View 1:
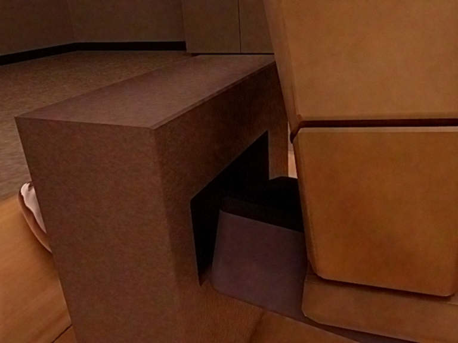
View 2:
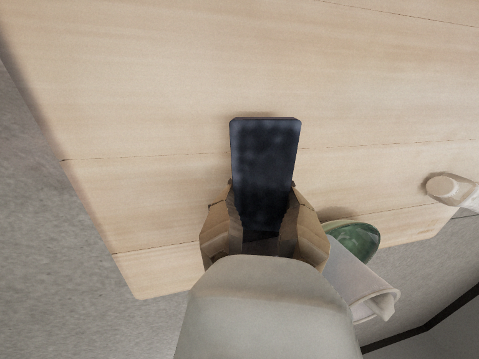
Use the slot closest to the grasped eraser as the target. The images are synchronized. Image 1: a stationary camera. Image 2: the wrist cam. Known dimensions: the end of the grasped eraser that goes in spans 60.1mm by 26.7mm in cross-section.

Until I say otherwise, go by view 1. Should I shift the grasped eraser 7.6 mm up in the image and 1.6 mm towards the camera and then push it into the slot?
No. Swing the grasped eraser's rear end 4 degrees up in the image, pivoting on its leading end. Turn it 18 degrees counterclockwise, as seen from its rear end. Then make that move, and push it straight in.
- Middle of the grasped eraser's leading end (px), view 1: (248, 221)
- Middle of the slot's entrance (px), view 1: (238, 197)
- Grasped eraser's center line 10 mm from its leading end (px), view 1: (276, 229)
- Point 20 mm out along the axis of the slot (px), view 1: (296, 205)
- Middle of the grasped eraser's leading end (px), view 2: (258, 223)
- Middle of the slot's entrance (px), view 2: (258, 230)
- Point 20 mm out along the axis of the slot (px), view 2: (259, 218)
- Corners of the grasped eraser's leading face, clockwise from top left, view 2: (238, 216), (279, 218), (281, 232), (235, 229)
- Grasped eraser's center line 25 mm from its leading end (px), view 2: (259, 207)
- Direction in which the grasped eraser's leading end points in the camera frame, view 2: [0.00, 0.90, 0.43]
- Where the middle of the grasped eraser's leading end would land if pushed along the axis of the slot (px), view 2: (258, 226)
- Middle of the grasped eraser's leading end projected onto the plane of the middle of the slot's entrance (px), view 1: (236, 220)
